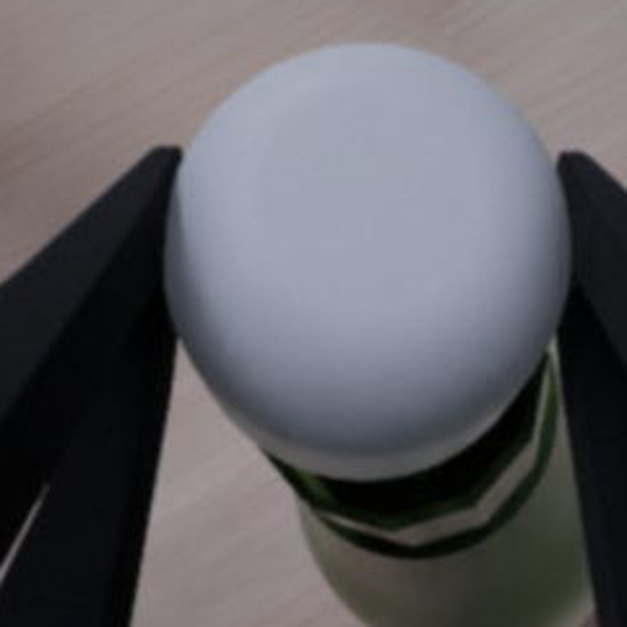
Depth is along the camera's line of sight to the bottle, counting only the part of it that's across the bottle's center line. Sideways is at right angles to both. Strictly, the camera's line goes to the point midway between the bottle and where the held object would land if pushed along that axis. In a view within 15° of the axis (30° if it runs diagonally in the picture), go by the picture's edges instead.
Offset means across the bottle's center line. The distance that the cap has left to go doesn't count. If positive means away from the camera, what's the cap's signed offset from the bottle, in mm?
+8 mm

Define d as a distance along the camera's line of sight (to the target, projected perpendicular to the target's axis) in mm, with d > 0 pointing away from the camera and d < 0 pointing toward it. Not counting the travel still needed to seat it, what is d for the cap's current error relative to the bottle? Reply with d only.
8

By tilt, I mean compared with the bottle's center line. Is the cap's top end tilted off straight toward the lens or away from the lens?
Toward the lens, 5.4 degrees.

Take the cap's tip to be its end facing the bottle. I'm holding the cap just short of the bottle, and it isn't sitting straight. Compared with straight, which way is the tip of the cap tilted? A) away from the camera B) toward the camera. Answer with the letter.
A

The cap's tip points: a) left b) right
a

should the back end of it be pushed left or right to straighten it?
left

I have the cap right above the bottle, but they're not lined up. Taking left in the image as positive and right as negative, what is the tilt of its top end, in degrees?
-8.2°
